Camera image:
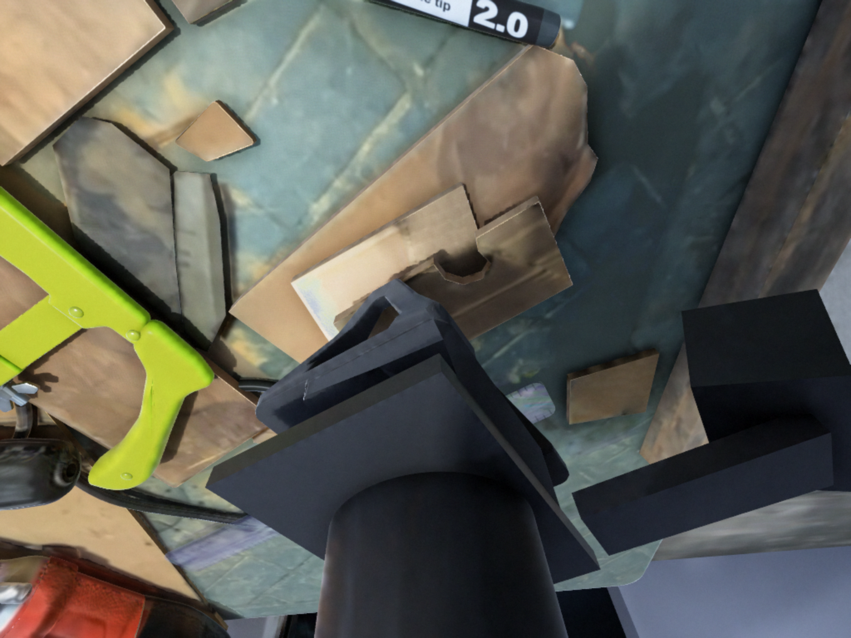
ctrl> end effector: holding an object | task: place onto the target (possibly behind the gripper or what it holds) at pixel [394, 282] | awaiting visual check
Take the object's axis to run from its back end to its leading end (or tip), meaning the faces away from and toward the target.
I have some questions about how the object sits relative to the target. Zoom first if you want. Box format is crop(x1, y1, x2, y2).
crop(120, 50, 620, 550)
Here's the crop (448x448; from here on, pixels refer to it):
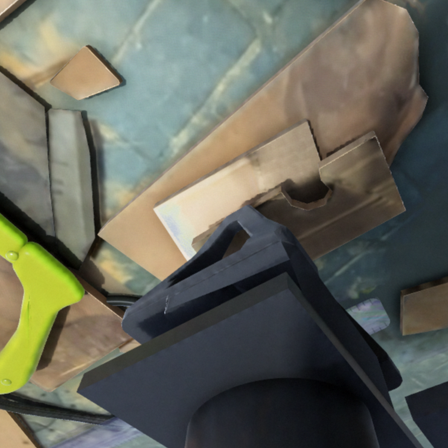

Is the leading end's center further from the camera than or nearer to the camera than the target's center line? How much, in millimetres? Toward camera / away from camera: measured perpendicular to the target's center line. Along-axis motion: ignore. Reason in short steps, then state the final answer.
Leading end at (295, 222), target at (246, 208)
Gap along the axis ≈ 17.2 mm
Pushed straight on, it lands at (292, 207)
Its miss has a component of 4.2 px further from the camera
Scale that way ≈ 1.56 px/mm
Offset = 4.2 / 1.56 = 2.7 mm
So: 2.7 mm further

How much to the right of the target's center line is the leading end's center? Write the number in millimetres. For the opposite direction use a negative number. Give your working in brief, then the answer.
Leading end at (295, 222), target at (246, 208)
Gap along the axis ≈ 17.2 mm
Pushed straight on, it lands at (292, 207)
Its miss has a component of 45.8 px to the right
Scale that way ≈ 1.77 px/mm
Offset = 45.8 / 1.77 = 25.9 mm
So: 25.9
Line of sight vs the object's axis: 32°
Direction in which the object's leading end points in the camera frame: [-0.09, -0.55, 0.83]
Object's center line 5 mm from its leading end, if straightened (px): (296, 227)
